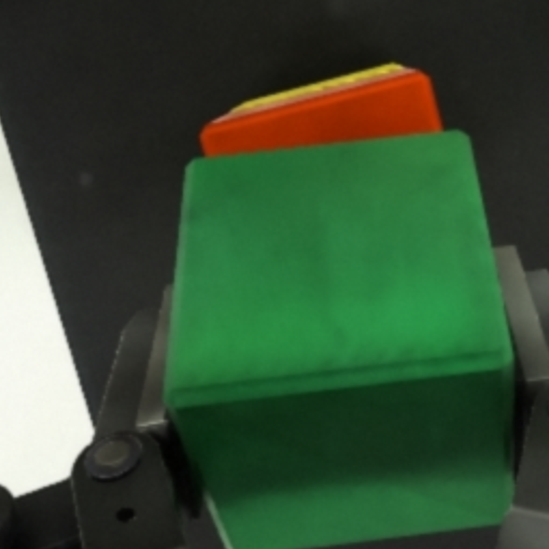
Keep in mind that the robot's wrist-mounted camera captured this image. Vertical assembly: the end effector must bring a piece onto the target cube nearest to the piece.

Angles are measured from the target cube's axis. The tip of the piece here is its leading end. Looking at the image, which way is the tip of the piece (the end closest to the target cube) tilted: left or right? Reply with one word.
left
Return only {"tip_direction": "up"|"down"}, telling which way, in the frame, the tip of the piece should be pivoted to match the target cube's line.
{"tip_direction": "down"}
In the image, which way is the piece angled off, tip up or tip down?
Tip up
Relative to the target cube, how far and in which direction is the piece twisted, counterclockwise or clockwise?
It's twisted 7° clockwise.
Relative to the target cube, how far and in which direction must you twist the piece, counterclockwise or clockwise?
Twist it 7° counterclockwise.
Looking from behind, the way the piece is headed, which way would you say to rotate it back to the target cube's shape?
Counterclockwise.
